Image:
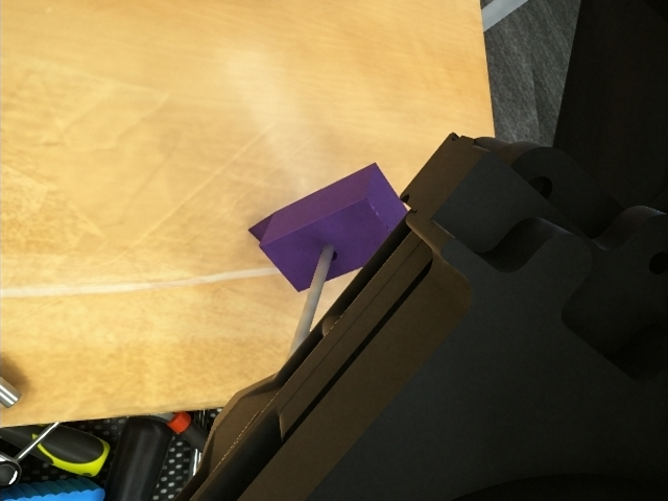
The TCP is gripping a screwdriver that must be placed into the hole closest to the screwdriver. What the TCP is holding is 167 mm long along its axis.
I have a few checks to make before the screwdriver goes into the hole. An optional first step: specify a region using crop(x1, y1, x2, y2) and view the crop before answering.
crop(260, 200, 370, 310)
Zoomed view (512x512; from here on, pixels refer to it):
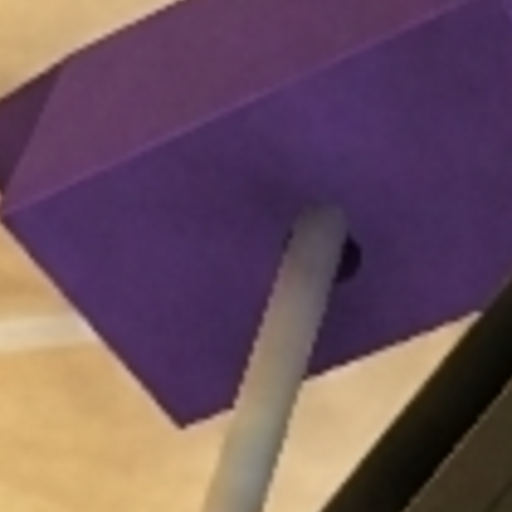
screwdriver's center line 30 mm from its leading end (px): [256, 438]
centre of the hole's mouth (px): [322, 253]
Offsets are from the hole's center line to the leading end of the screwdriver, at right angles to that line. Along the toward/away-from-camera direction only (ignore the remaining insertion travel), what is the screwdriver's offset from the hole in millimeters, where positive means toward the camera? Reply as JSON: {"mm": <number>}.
{"mm": 6.8}
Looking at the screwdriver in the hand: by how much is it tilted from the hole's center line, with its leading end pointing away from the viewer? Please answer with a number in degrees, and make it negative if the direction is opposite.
1
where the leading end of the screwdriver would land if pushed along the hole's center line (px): [331, 197]
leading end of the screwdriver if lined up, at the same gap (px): [316, 274]
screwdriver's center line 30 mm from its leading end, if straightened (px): [252, 444]
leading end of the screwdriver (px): [325, 217]
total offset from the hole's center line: 6.8 mm
